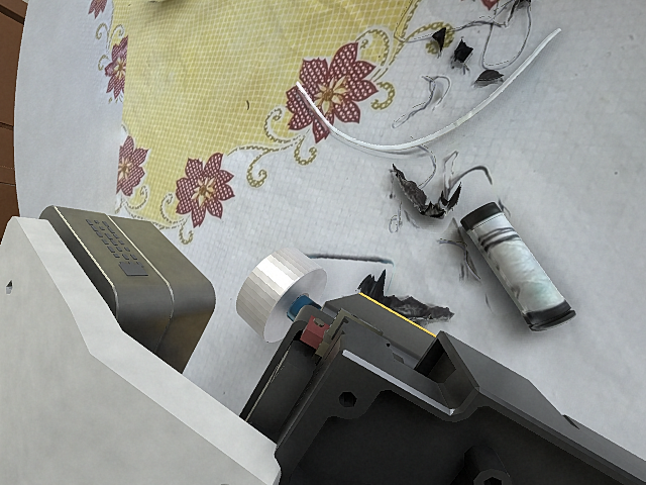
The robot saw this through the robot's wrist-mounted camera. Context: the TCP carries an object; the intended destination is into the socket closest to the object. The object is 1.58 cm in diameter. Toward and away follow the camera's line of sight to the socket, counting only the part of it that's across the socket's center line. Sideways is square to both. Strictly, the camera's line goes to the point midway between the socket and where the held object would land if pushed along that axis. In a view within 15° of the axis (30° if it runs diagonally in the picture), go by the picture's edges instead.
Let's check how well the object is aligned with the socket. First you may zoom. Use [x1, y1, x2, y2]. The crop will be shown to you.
[240, 250, 350, 360]
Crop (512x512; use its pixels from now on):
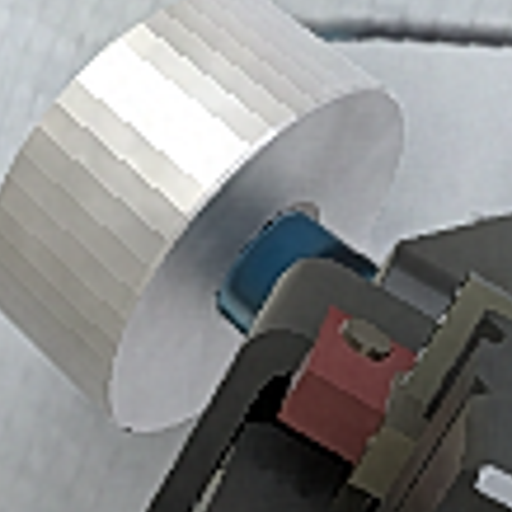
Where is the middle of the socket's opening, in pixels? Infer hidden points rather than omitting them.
(268, 262)
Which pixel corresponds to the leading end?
(264, 262)
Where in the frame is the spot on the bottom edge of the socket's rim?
(220, 320)
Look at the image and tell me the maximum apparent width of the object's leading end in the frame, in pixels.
132 px
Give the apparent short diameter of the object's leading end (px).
48 px
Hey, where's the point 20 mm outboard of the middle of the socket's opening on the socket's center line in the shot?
(397, 371)
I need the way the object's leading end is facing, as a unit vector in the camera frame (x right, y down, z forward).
[-0.74, -0.52, 0.43]
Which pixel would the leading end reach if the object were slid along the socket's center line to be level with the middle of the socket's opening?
(258, 257)
